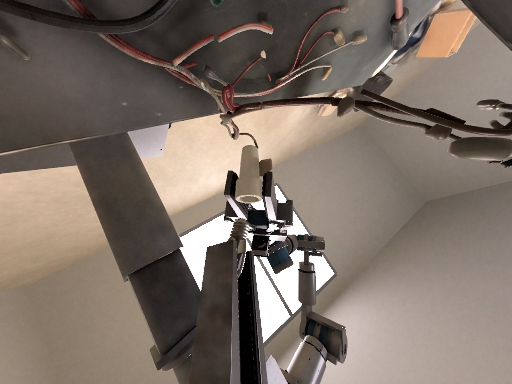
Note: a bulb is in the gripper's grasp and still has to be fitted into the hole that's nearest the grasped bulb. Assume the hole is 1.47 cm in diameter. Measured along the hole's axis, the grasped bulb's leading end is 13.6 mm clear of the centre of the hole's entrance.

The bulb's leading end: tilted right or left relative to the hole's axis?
right
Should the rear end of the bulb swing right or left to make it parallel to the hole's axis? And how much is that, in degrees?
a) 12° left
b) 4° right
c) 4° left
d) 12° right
d
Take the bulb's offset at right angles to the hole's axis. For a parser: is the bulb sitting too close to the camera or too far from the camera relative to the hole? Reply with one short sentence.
It is too far from the camera.
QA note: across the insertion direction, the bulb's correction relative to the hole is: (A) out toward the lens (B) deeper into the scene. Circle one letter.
A
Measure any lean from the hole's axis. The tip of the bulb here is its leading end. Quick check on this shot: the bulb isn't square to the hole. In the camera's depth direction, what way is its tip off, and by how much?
Away from the camera, 7°
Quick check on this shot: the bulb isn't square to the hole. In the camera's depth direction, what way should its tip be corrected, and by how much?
Toward the camera, 7°
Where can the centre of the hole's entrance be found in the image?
(248, 199)
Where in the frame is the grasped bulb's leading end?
(243, 219)
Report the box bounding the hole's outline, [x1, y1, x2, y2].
[239, 196, 258, 202]
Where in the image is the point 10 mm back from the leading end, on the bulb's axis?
(240, 230)
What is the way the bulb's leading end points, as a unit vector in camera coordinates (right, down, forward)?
[0.21, -0.85, 0.49]
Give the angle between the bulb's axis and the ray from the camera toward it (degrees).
71
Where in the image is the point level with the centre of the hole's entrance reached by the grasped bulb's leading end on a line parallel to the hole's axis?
(243, 203)
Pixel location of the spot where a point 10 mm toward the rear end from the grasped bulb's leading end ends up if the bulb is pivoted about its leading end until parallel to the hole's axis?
(242, 231)
